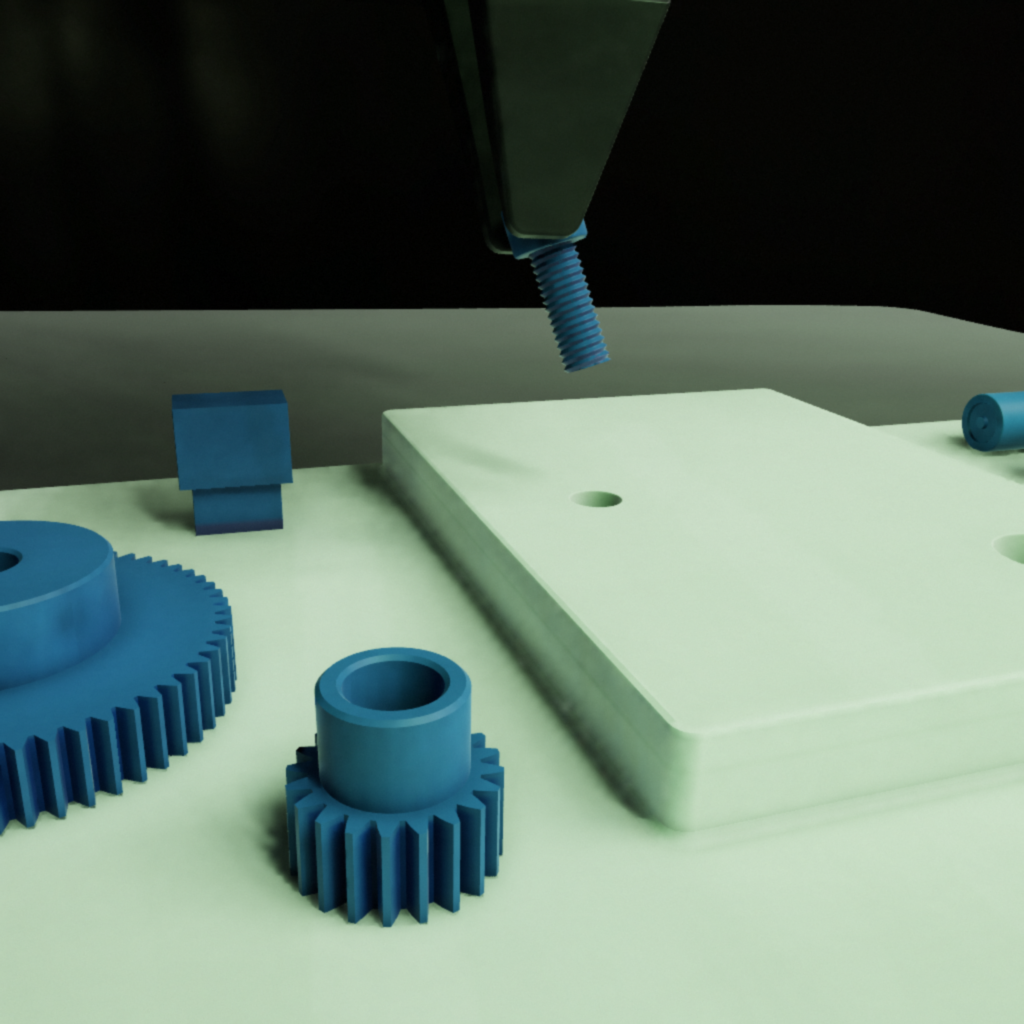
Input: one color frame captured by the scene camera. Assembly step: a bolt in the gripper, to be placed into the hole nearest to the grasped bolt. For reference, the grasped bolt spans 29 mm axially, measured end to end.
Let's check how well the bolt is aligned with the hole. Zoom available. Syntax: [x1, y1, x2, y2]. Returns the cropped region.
[380, 250, 740, 610]
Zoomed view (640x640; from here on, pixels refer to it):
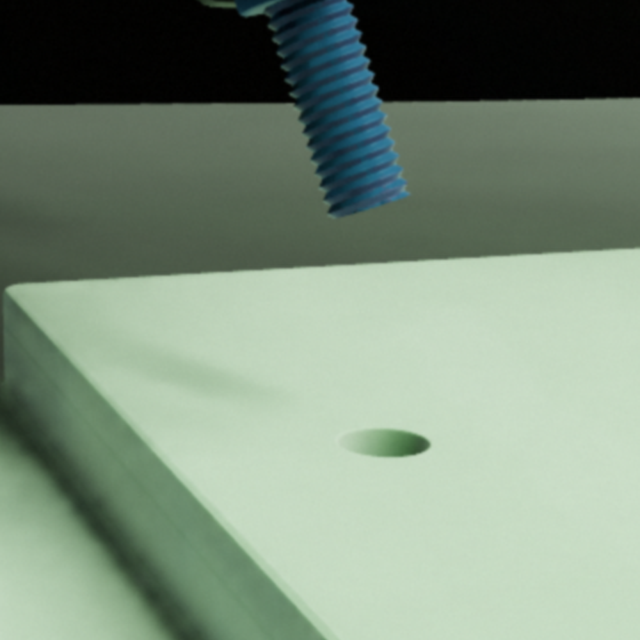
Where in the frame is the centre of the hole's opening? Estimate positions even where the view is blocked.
(383, 441)
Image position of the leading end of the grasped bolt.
(369, 207)
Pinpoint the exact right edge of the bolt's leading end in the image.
(411, 194)
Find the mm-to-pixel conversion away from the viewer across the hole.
3.1
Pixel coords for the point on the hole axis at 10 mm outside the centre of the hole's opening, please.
(388, 344)
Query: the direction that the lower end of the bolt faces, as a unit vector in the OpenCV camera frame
[0.30, 0.94, 0.15]
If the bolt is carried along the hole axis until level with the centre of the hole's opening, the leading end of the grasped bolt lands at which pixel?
(359, 444)
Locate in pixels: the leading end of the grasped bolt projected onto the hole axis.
(395, 205)
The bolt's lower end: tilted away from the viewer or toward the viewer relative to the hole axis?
toward
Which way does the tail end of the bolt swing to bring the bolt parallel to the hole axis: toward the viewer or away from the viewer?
toward
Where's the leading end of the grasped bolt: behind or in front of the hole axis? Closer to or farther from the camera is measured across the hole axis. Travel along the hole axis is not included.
in front
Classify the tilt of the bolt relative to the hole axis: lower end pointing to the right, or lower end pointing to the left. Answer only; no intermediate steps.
right
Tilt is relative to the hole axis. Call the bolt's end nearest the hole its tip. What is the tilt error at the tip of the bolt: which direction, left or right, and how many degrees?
Right, 19°
